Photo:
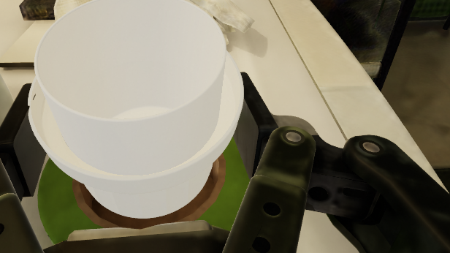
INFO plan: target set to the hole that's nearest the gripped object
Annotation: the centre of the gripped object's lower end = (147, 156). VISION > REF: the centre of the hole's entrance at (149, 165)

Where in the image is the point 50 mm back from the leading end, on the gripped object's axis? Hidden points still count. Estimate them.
(136, 79)
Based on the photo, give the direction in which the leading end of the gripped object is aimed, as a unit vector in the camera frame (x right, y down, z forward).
[0.02, 0.65, 0.76]
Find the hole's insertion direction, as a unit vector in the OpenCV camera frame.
[0.07, 0.79, 0.61]
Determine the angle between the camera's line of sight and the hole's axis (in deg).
42 degrees
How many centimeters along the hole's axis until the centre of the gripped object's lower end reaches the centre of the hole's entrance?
0.6 cm
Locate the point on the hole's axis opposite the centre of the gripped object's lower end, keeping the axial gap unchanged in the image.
(147, 156)
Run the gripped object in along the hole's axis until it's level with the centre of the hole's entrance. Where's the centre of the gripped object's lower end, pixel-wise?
(148, 165)
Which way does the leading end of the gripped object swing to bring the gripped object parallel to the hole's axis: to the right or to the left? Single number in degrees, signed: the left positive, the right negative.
-1
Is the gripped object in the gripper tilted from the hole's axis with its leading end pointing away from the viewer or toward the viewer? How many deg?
away, 12 degrees
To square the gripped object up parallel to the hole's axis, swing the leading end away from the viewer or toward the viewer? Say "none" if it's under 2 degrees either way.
toward
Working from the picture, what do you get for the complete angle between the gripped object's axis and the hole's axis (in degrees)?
12 degrees
